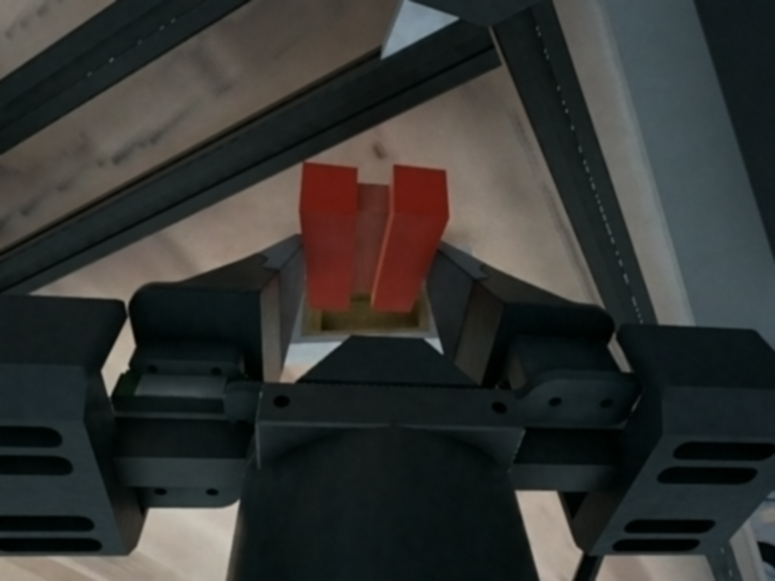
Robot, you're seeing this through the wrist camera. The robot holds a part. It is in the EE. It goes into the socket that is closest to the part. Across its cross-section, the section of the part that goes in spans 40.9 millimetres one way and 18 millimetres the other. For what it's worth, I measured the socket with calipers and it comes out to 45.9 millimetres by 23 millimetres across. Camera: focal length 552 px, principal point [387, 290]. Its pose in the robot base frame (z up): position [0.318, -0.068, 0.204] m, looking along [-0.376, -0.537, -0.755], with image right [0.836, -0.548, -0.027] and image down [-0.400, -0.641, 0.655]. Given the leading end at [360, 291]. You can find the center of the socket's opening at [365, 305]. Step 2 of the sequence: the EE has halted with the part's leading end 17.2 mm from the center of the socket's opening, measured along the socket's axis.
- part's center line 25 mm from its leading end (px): [365, 259]
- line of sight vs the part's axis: 28°
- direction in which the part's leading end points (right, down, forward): [-0.11, 0.46, 0.88]
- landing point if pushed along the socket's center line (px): [365, 309]
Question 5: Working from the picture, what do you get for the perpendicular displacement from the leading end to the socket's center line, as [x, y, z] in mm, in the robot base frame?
[0.3, 0.8, -2.1]
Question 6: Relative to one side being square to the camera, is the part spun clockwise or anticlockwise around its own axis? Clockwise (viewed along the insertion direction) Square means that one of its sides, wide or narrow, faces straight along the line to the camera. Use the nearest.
anticlockwise
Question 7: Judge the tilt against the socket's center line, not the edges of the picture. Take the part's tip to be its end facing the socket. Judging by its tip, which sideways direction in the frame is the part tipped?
Left
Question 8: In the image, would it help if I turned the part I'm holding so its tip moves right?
Yes
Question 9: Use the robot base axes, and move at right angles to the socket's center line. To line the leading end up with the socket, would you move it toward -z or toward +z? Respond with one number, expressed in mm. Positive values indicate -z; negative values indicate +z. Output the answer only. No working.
2.1
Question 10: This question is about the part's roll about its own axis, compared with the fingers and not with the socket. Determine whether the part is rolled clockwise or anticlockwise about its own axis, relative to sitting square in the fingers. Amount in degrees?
0°
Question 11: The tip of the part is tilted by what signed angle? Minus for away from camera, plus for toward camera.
-3°
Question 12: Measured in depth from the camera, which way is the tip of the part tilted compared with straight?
Away from the camera
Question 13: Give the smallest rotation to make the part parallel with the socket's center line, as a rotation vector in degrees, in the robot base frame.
[-2, -3, 11]
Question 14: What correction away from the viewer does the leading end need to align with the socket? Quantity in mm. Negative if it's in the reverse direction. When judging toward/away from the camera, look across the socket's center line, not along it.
2.3
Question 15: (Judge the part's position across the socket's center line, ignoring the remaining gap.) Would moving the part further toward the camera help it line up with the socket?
No
